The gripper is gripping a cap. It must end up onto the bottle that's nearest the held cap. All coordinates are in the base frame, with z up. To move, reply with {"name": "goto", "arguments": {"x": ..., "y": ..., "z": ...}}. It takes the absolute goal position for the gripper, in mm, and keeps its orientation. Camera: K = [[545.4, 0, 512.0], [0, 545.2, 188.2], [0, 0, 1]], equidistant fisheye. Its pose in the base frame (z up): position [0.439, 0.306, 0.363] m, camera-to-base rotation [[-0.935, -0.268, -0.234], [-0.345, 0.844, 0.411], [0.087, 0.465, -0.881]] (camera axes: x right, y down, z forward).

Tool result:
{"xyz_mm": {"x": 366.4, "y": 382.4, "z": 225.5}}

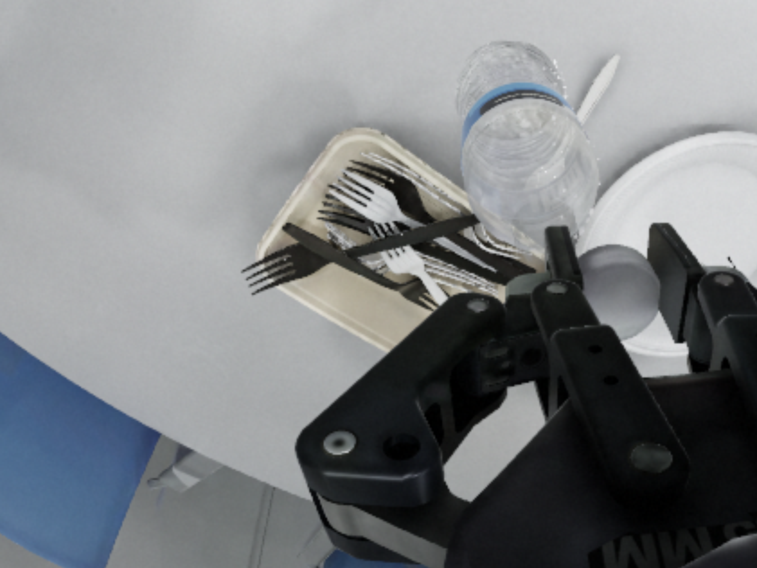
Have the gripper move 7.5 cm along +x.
{"name": "goto", "arguments": {"x": 441.4, "y": 382.4, "z": 225.5}}
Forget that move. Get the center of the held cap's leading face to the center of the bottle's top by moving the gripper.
{"name": "goto", "arguments": {"x": 377.9, "y": 392.1, "z": 189.7}}
